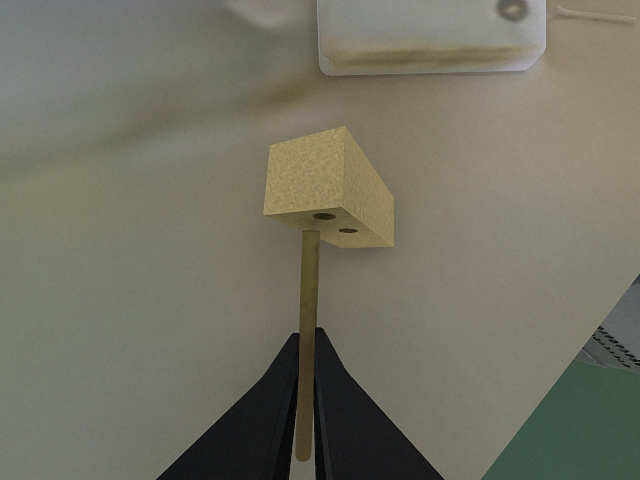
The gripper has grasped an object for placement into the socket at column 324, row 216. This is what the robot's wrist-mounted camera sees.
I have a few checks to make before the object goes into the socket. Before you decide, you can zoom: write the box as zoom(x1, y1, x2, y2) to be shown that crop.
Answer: zoom(210, 190, 350, 330)
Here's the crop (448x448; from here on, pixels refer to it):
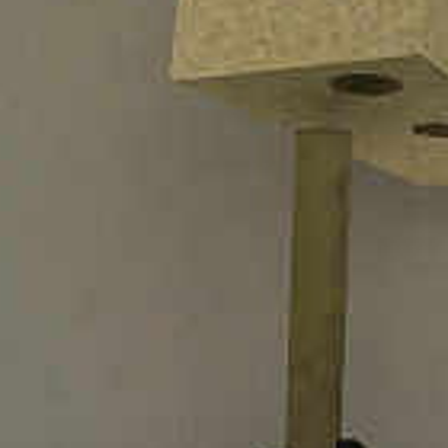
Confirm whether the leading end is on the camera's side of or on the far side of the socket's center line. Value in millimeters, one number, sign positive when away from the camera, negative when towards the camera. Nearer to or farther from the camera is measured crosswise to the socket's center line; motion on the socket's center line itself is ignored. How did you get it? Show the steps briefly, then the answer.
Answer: Leading end at (324, 130), socket at (365, 85)
Gap along the axis ≈ 3.4 mm
Pushed straight in, it lands at (326, 103)
Its miss has a component of 20.3 px away from the camera
Scale that way ≈ 2.34 px/mm
Offset = 20.3 / 2.34 = 8.7 mm
Final answer: 8.7
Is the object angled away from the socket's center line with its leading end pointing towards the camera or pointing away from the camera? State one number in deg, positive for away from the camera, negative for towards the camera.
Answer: -19
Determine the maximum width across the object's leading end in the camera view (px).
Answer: 59 px
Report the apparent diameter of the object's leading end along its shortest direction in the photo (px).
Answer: 6 px
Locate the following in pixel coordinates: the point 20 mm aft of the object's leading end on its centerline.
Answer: (318, 294)
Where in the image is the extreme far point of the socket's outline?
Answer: (364, 95)
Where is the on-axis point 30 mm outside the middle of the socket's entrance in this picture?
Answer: (350, 368)
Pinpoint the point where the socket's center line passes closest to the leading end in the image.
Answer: (364, 115)
